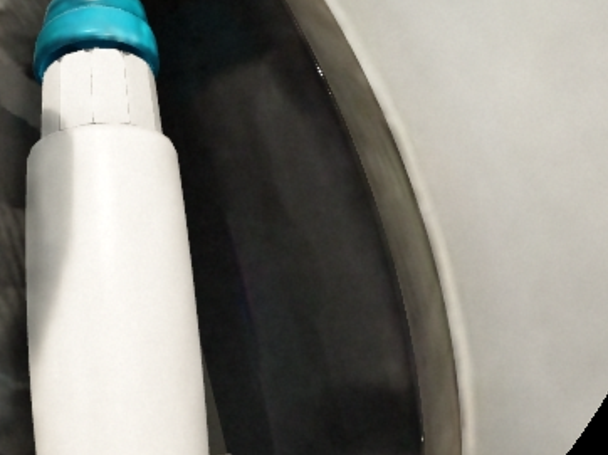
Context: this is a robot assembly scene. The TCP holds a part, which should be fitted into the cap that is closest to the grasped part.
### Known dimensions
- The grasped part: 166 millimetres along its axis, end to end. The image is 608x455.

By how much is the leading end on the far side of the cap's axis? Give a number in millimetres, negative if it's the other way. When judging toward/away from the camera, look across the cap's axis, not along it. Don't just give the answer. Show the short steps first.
Leading end at [98, 82], cap at [96, 75]
Gap along the axis ≈ 3.9 mm
Pushed straight in, it lands at [97, 71]
Its miss has a component of 3.3 px toward the camera
Scale that way ≈ 1.85 px/mm
Offset = 3.3 / 1.85 = 1.8 mm
Answer: -1.8
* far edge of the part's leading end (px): [98, 110]
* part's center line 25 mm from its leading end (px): [102, 160]
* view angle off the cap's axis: 56°
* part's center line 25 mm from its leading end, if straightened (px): [100, 160]
